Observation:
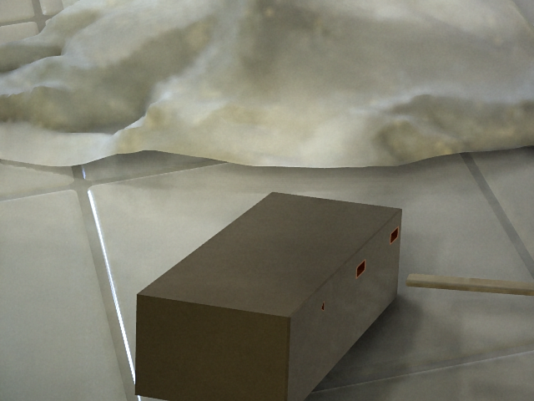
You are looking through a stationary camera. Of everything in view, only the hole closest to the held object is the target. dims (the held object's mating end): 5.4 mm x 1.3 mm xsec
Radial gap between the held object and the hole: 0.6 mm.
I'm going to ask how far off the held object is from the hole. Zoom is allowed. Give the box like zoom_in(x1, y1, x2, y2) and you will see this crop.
zoom_in(270, 140, 510, 380)
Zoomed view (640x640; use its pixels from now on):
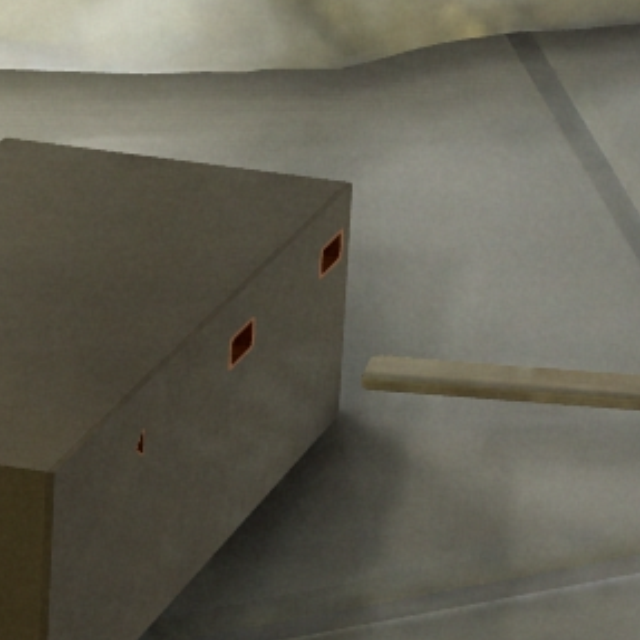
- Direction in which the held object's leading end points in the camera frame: [-0.96, -0.06, 0.28]
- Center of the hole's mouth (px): x=241, y=343

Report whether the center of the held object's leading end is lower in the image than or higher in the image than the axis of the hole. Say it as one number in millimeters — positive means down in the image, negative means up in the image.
1.0

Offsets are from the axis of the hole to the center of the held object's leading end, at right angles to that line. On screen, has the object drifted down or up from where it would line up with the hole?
Down
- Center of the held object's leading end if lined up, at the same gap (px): x=343, y=357

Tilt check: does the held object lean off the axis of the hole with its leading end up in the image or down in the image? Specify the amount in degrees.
Down, 3.9 degrees
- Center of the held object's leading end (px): x=366, y=372

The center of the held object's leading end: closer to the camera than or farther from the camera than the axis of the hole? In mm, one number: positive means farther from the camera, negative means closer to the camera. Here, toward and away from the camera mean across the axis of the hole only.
9.6
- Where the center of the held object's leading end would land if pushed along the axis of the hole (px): x=266, y=357

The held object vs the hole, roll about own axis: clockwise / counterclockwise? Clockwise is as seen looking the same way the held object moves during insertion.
Counterclockwise
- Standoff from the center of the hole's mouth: 9.6 mm
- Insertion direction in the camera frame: [-0.94, -0.12, 0.31]
